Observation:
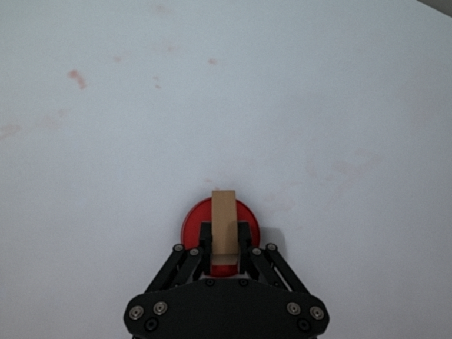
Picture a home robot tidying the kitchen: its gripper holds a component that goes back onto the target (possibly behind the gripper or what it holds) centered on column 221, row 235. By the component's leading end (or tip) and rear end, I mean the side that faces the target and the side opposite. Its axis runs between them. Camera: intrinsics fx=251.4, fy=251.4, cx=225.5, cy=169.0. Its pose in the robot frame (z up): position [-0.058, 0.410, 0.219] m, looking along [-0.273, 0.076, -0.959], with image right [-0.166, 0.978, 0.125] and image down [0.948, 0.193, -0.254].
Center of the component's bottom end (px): (223, 234)
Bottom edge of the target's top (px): (221, 278)
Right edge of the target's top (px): (260, 235)
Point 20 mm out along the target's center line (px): (224, 235)

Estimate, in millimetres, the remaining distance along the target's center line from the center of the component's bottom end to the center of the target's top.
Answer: Can't tell exactly from nearly end-on: about 4 to 26 mm. A look from the side would settle it.
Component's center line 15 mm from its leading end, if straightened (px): (225, 234)
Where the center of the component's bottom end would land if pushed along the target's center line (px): (222, 234)

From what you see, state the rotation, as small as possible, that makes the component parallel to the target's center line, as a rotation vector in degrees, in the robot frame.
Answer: [-8, 17, 0]

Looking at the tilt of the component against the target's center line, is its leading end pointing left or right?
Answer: Right

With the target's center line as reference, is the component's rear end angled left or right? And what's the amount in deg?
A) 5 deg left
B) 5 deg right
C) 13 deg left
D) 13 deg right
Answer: A

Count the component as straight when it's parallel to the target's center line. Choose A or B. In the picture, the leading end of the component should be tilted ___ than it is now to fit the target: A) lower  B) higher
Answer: B

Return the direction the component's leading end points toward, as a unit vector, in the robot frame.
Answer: [0.30, 0.14, -0.94]
